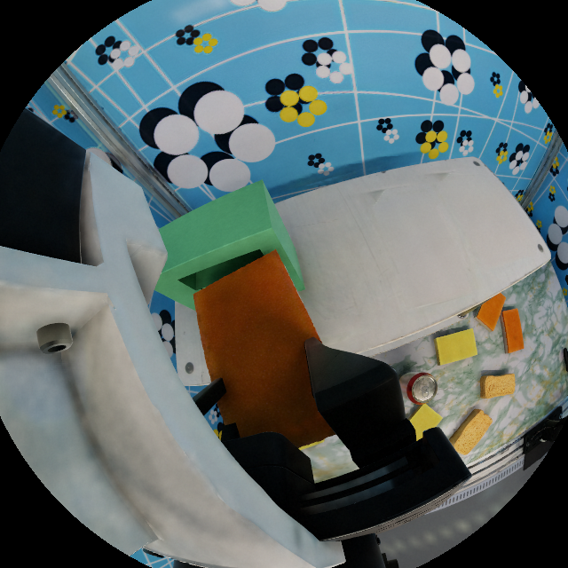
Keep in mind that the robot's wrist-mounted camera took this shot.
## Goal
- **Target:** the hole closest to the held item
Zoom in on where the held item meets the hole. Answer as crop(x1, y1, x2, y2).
crop(90, 150, 400, 460)
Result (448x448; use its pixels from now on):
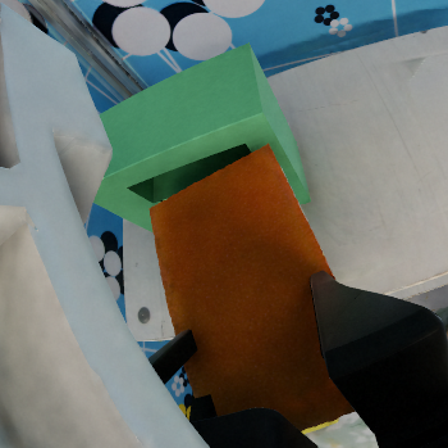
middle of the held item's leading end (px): (214, 186)
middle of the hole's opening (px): (191, 177)
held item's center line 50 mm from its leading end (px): (246, 280)
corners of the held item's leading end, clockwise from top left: (148, 208), (268, 142), (281, 165), (172, 222)
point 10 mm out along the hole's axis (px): (192, 194)
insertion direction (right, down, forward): [-0.18, -0.88, 0.45]
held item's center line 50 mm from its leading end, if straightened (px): (226, 287)
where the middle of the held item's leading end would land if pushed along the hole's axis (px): (213, 174)

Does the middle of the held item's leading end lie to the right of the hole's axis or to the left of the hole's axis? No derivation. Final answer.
right

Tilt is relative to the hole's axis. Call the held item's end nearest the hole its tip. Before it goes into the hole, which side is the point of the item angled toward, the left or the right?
It's angled toward the left.

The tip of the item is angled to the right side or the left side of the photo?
It is angled to the left side.

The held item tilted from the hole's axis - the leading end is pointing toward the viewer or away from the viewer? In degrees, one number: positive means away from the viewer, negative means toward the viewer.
6

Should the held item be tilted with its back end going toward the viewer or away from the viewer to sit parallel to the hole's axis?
away
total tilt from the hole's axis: 12°
